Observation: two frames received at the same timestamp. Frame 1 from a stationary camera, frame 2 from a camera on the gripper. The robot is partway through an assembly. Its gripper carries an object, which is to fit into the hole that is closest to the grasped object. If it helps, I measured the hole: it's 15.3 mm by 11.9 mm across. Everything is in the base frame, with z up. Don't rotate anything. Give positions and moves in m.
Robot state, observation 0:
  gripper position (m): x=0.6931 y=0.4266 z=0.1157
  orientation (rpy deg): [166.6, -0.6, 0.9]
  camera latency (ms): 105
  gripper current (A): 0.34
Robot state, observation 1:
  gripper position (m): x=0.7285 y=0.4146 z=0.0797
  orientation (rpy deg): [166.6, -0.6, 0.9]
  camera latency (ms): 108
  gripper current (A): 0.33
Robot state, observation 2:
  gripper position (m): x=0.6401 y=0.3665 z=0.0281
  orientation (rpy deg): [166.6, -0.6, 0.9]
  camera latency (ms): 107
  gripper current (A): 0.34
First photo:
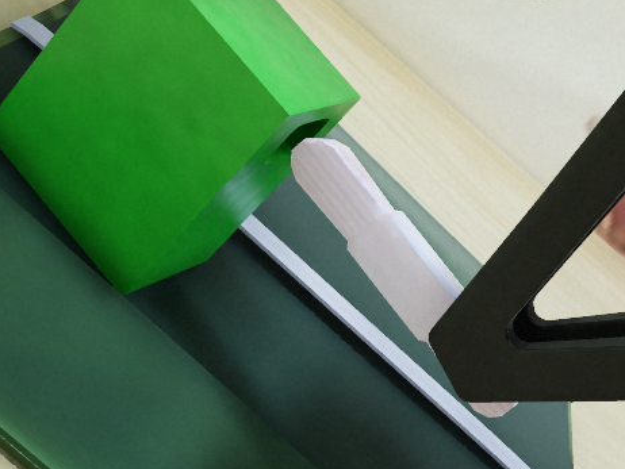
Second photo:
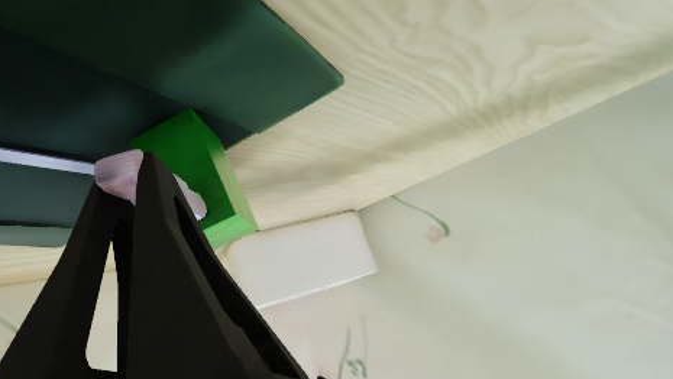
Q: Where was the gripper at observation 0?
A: x=0.6931 y=0.4266 z=0.1157
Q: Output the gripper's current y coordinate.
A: 0.3665
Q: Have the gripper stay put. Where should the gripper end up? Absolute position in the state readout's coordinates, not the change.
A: x=0.6401 y=0.3665 z=0.0281
